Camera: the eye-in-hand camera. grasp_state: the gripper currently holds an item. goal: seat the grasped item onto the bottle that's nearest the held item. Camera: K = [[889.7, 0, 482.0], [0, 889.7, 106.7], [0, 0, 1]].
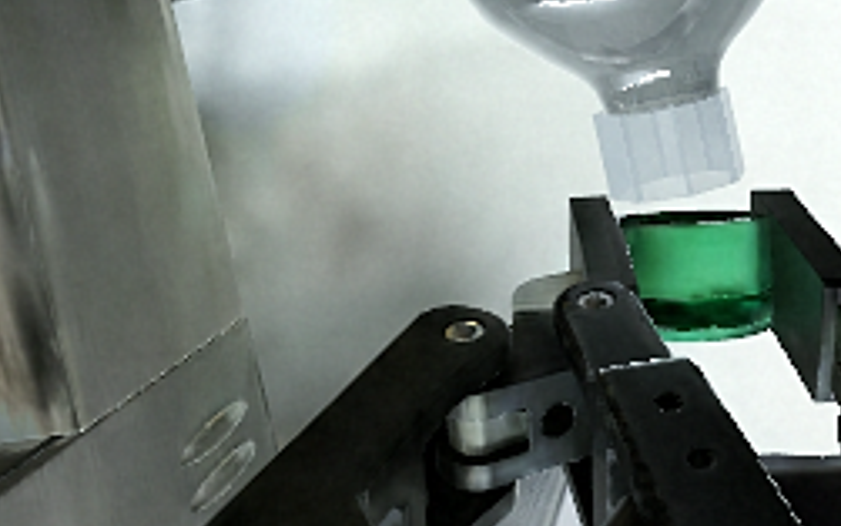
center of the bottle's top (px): (677,185)
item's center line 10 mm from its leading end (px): (686,271)
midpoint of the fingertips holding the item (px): (677,241)
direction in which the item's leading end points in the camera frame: [-0.06, -1.00, 0.05]
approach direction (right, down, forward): [-0.22, -0.98, -0.05]
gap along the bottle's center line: 5.5 mm
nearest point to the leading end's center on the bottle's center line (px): (684,214)
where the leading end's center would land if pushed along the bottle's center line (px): (676,187)
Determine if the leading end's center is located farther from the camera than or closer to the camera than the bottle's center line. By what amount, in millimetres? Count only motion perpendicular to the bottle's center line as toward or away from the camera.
Hard to tell from this view: probably between 11.0 mm closer and 4.0 mm farther. I'd look again from closer, or from another side.
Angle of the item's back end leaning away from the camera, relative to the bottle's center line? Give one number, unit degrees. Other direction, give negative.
-7
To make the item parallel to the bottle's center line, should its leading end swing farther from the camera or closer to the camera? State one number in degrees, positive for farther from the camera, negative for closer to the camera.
-7
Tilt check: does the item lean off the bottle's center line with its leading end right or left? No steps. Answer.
right
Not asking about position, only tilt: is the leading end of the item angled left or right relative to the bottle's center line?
right
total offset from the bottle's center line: 1.5 mm
